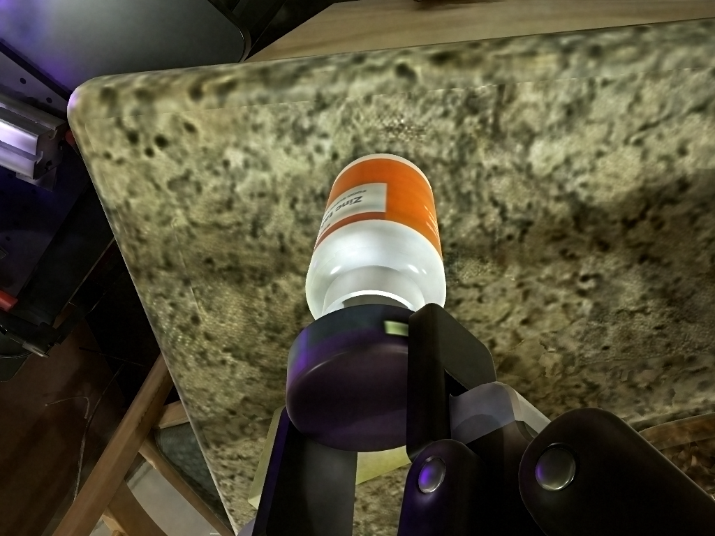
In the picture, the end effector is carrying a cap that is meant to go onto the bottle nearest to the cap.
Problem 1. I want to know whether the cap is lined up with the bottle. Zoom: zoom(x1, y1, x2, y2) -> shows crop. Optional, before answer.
zoom(120, 60, 540, 480)
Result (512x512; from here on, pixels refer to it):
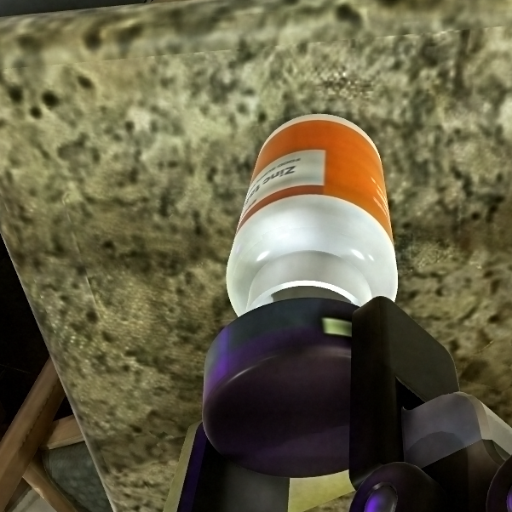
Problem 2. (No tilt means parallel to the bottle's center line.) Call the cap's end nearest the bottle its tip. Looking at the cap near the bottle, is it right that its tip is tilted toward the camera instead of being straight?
Yes
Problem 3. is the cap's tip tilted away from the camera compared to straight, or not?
no
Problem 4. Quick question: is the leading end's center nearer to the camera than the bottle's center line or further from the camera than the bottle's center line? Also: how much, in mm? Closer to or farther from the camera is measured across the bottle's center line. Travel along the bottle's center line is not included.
16 mm nearer
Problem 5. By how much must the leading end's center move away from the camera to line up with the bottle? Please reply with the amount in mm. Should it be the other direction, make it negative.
+16
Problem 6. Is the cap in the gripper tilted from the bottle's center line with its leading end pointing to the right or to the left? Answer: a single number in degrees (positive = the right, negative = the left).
-8
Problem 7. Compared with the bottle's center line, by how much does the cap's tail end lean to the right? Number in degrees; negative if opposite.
+8
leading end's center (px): (302, 366)
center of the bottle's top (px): (307, 334)
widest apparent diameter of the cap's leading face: 195 px
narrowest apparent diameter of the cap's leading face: 128 px
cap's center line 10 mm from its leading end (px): (307, 407)
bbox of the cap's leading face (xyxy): [204, 295, 398, 424]
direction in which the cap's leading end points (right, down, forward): [-0.07, -0.63, 0.78]
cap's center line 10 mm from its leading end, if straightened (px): (299, 403)
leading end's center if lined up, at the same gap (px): (301, 422)
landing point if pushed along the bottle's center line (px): (308, 282)
